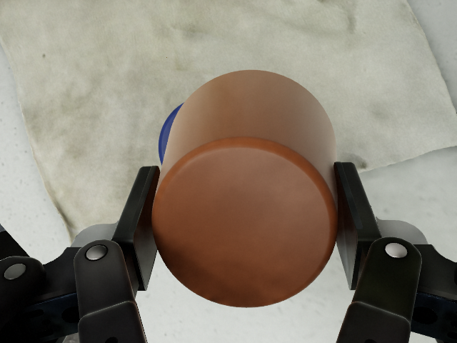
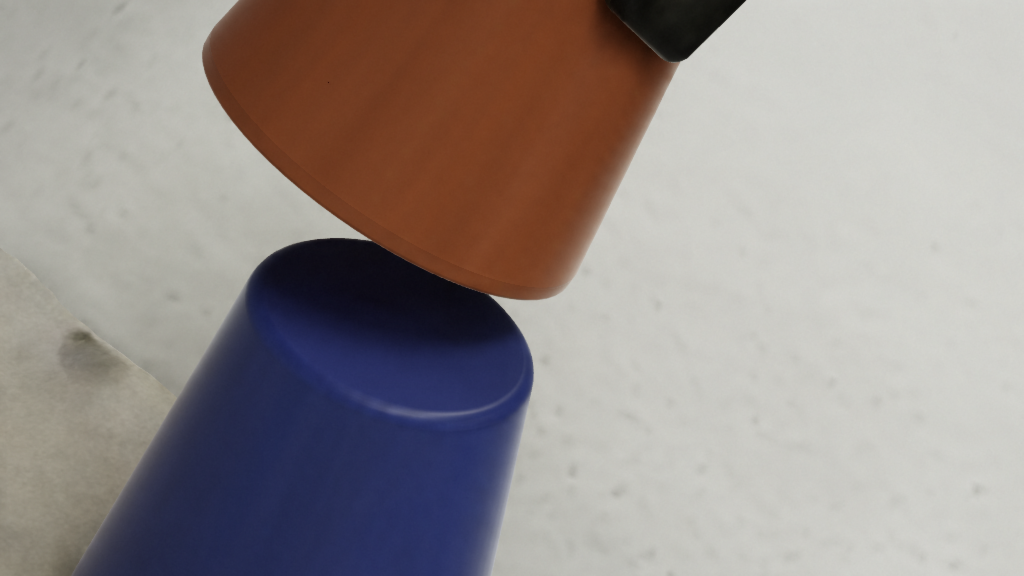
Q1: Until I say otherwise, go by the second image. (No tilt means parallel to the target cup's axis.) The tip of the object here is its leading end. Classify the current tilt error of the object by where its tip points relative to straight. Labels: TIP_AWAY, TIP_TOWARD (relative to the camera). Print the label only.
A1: TIP_TOWARD

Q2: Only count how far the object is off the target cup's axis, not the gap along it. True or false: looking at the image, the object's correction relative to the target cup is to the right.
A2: True

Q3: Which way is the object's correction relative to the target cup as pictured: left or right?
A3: Right

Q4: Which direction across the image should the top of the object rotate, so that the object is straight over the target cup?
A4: Left

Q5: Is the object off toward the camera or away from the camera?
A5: away from the camera

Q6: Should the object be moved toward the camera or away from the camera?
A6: toward the camera

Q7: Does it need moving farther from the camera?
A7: No.
